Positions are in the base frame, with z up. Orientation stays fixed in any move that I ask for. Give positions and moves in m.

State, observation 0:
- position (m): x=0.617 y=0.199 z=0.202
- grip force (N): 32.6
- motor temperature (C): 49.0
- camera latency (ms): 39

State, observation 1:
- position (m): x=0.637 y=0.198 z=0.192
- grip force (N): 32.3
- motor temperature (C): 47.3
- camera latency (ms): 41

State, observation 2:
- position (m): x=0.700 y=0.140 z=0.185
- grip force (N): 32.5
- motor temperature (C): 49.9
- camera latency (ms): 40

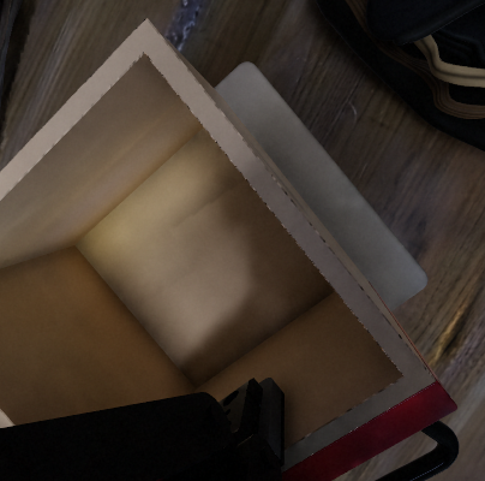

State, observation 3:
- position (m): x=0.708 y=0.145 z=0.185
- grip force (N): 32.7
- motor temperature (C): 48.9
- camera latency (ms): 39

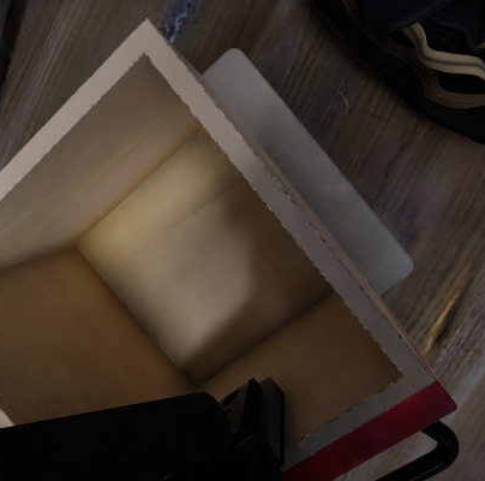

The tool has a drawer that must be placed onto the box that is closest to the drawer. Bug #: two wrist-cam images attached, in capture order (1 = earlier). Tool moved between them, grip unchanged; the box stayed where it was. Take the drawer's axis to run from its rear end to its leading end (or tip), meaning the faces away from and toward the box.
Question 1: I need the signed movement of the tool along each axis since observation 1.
x=0.071 y=-0.053 z=-0.007
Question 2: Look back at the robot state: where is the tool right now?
x=0.708 y=0.145 z=0.185
